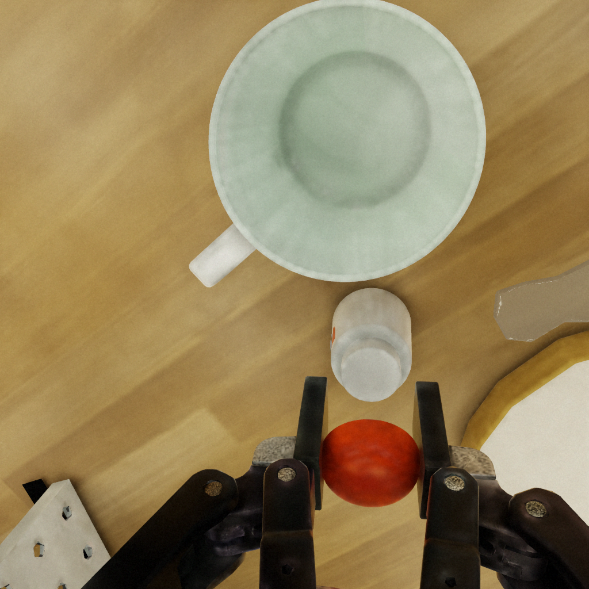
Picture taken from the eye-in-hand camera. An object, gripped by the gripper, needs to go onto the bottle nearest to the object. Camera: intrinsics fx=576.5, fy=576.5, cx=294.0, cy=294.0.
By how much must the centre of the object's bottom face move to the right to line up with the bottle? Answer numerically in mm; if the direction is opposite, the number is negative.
-0.1
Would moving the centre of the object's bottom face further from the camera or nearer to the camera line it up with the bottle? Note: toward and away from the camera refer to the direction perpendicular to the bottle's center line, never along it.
nearer
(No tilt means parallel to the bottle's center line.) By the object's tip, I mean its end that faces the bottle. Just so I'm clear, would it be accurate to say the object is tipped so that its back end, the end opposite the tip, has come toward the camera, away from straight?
No
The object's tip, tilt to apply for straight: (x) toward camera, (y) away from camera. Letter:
y
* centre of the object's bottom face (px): [369, 454]
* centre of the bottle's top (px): [370, 375]
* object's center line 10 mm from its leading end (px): [369, 480]
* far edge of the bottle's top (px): [370, 403]
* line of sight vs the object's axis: 47°
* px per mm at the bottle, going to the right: 2.8
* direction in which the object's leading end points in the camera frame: [0.11, -0.52, 0.85]
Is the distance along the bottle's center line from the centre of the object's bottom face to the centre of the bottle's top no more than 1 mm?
no
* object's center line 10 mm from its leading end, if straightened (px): [369, 475]
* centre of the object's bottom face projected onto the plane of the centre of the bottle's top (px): [370, 391]
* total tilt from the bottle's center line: 13°
